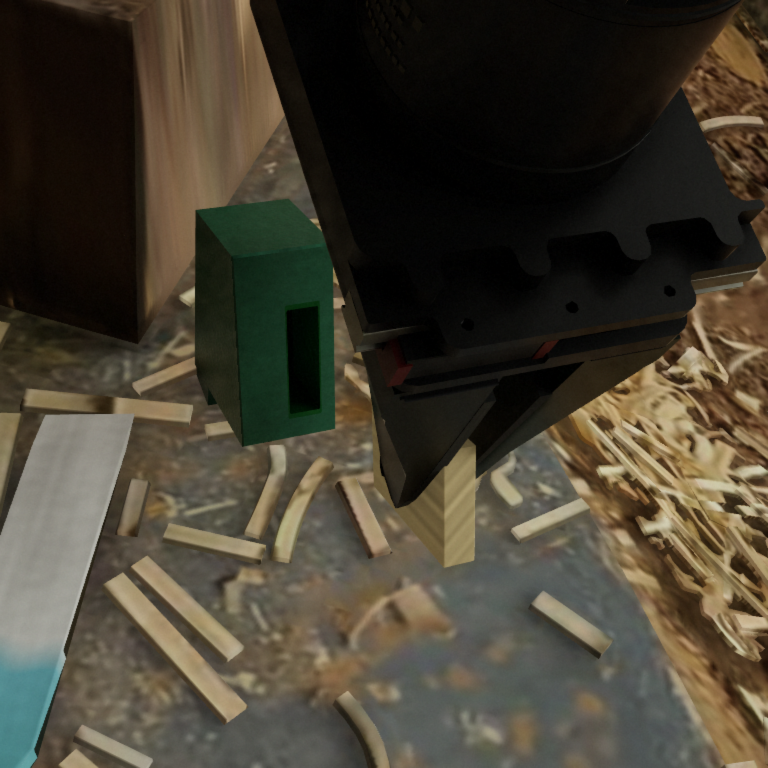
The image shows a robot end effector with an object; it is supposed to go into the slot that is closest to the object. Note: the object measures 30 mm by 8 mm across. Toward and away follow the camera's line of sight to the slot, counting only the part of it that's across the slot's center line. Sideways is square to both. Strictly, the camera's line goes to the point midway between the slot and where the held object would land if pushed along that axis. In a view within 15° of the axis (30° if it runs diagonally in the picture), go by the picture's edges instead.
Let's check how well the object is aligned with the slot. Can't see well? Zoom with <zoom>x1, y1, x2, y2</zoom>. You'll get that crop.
<zoom>120, 230, 530, 640</zoom>
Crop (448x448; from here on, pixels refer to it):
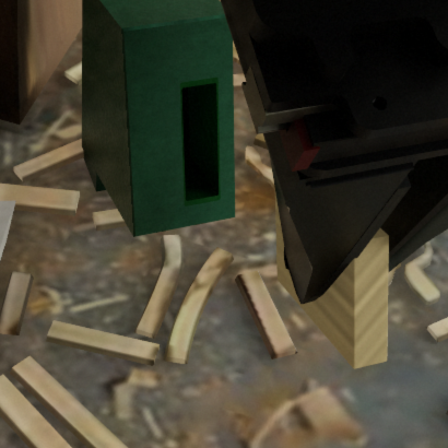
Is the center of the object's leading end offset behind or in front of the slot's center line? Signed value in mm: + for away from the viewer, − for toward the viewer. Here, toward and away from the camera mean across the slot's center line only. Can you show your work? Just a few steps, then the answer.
Leading end at (291, 220), slot at (200, 143)
Gap along the axis ≈ 22.9 mm
Pushed straight in, it lands at (256, 178)
Its miss has a component of 62.0 px away from the viewer
Scale that way ≈ 3.38 px/mm
Offset = 62.0 / 3.38 = 18.3 mm
Answer: +18.3
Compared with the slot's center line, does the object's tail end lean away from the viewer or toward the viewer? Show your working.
Leading end at (291, 220)
30 mm back along its center line: (343, 274)
If it were straight, that would be at (343, 285)
The difference has a component of 7.8 px toward the viewer
At about 3.52 px/mm, that's 7.8 / 3.52 = 2.2 mm
Its tail end leans asin(2.2 / 30) = 4° that way, so its leading end points away from the viewer
Answer: Toward
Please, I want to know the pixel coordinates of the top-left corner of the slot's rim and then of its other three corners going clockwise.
(181, 88), (216, 82), (218, 195), (185, 201)
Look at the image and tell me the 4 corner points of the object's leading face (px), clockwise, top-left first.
(273, 165), (305, 159), (307, 273), (276, 280)
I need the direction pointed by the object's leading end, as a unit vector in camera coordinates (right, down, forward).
[-0.38, -0.36, 0.86]
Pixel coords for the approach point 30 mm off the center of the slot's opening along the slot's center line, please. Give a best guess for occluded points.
(243, 199)
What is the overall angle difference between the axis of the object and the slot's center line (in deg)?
5
